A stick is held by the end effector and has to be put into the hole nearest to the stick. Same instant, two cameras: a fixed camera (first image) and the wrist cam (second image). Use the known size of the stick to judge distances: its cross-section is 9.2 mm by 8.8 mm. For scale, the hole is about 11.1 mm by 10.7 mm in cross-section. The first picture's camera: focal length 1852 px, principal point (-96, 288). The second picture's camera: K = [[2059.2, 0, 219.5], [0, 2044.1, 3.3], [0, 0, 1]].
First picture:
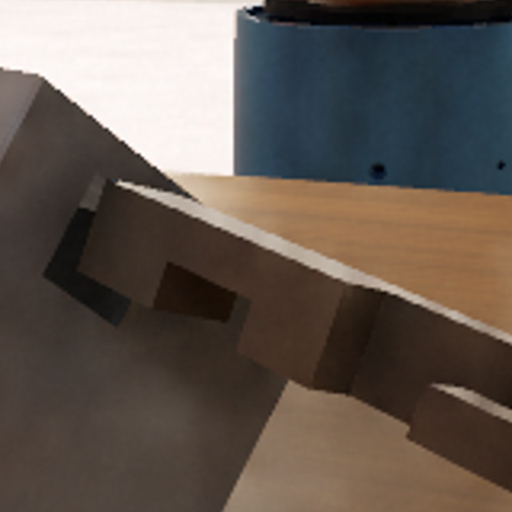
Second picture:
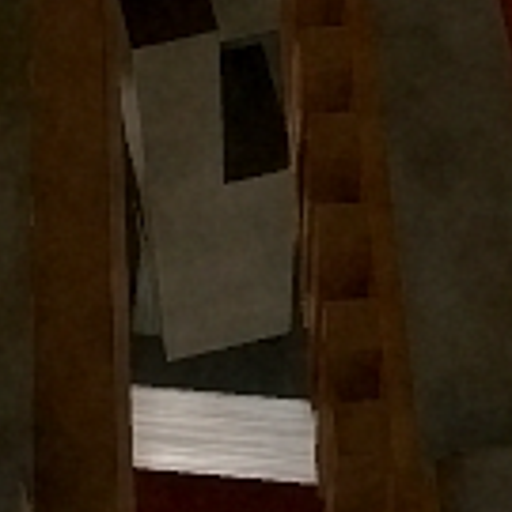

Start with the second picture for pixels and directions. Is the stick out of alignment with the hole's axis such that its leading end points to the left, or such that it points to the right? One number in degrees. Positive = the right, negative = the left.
0

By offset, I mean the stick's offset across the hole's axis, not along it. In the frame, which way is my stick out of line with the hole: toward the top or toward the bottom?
bottom

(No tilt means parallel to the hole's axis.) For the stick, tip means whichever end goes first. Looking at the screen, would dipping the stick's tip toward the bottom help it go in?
No

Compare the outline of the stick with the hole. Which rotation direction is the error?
Counterclockwise

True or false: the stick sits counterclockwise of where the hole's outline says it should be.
True.
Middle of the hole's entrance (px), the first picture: (107, 251)
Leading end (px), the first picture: (129, 232)
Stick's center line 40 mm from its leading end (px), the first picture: (456, 384)
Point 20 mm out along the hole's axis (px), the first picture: (262, 293)
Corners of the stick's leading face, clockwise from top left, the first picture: (106, 178), (180, 195), (151, 285), (76, 271)
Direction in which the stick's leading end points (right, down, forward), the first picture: [-0.51, -0.31, 0.80]
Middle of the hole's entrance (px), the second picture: (212, 269)
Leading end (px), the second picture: (214, 291)
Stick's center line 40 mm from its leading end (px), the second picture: (203, 52)
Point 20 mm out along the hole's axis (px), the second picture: (208, 199)
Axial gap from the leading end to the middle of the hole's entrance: 2.0 mm
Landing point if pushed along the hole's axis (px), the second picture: (215, 297)
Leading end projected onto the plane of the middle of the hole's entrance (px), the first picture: (115, 229)
